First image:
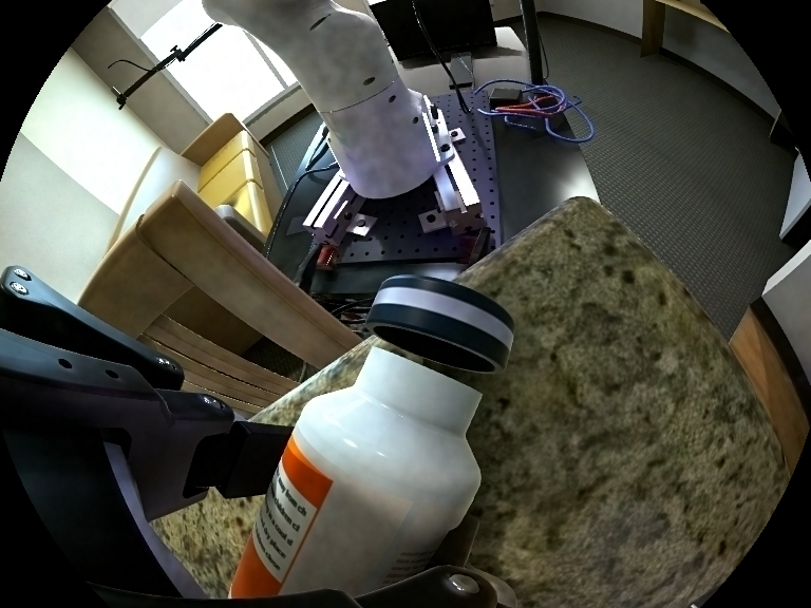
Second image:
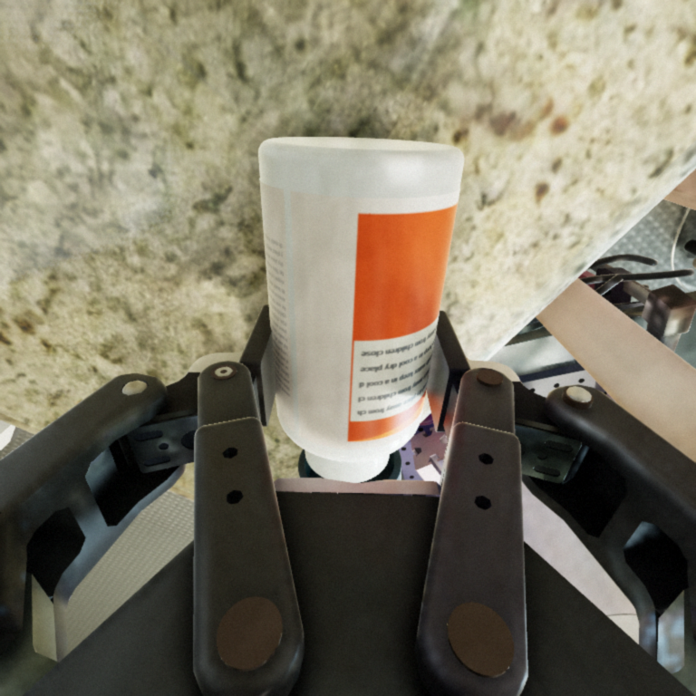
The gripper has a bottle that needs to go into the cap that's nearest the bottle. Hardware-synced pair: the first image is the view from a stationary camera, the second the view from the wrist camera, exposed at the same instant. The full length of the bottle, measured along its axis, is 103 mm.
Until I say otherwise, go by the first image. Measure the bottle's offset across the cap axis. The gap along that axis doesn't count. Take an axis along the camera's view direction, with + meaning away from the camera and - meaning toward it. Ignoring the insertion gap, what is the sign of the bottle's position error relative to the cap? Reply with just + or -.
-
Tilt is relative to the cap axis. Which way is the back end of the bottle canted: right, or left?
It's canted left.
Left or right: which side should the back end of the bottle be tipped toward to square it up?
Right
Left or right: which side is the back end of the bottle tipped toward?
Left
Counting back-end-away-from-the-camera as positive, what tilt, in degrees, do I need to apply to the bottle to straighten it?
-1.9 degrees
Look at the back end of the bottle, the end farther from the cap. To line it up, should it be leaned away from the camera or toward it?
Toward it
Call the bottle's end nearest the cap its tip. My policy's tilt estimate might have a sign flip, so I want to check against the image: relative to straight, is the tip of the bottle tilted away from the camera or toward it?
The tip is tilted toward the camera.
